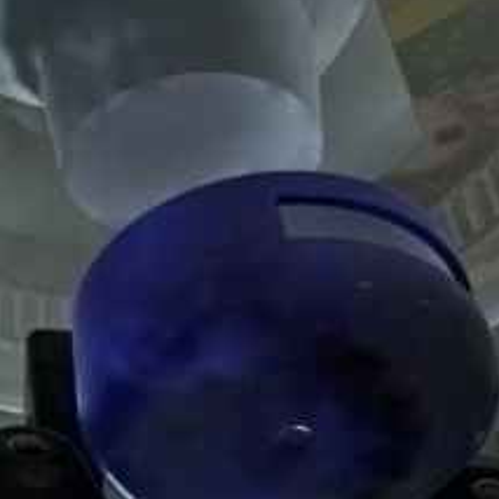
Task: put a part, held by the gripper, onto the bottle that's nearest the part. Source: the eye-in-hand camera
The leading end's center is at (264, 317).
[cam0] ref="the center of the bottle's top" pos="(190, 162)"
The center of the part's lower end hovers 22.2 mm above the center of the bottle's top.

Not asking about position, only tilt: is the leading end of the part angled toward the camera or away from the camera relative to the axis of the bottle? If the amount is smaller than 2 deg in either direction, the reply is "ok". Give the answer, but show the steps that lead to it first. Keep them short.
Leading end at (264, 317)
10 mm back along its center line: (282, 392)
If it were straight, that would be at (280, 403)
The difference has a component of 9.1 px toward the camera
At about 4.96 px/mm, that's 9.1 / 4.96 = 1.8 mm
Its tail end leans asin(1.8 / 10) = 10° that way, so its leading end points away from the camera
Answer: Away

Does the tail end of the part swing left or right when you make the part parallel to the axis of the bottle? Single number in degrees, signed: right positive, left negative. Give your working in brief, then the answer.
Leading end at (264, 317)
10 mm back along its center line: (282, 392)
If it were straight, that would be at (280, 403)
The difference has a component of 3.3 px right
At about 10.45 px/mm, that's 3.3 / 10.45 = 0.3 mm
Its tail end leans asin(0.3 / 10) = 2° that way, so its leading end points left
Answer: -2

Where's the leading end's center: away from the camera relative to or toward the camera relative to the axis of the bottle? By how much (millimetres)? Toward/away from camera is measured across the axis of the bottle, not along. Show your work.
Leading end at (264, 317), bottle at (190, 162)
Gap along the axis ≈ 22.2 mm
Pushed straight on, it lands at (232, 154)
Its miss has a component of 1.1 px toward the camera
Scale that way ≈ 5.44 px/mm
Offset = 1.1 / 5.44 = 0.2 mm
Answer: Toward, 0.2 mm
